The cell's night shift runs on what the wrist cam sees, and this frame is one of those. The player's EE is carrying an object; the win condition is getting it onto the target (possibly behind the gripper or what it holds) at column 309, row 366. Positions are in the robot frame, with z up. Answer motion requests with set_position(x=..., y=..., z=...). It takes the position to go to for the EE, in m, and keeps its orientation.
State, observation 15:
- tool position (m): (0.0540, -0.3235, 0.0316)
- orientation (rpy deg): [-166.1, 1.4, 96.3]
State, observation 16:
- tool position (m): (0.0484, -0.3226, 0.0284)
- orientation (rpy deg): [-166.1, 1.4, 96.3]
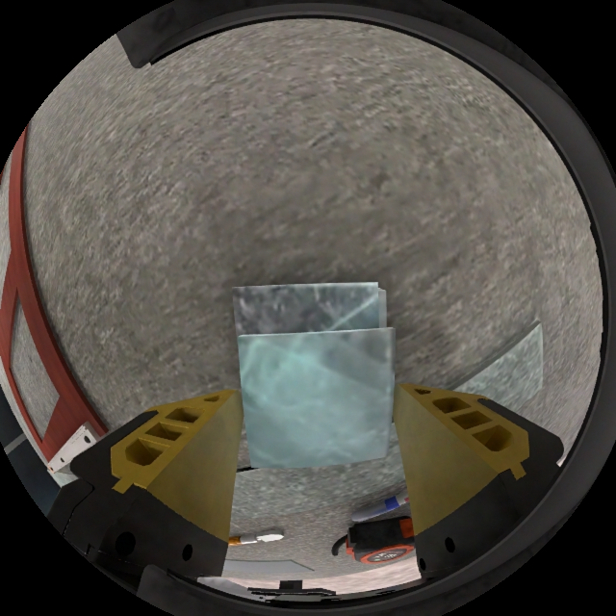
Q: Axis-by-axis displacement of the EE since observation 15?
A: (-0.0056, 0.0009, -0.0032)
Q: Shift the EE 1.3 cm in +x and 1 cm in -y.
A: set_position(x=0.0614, y=-0.3326, z=0.0284)
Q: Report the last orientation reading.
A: [-166.1, 1.4, 96.3]
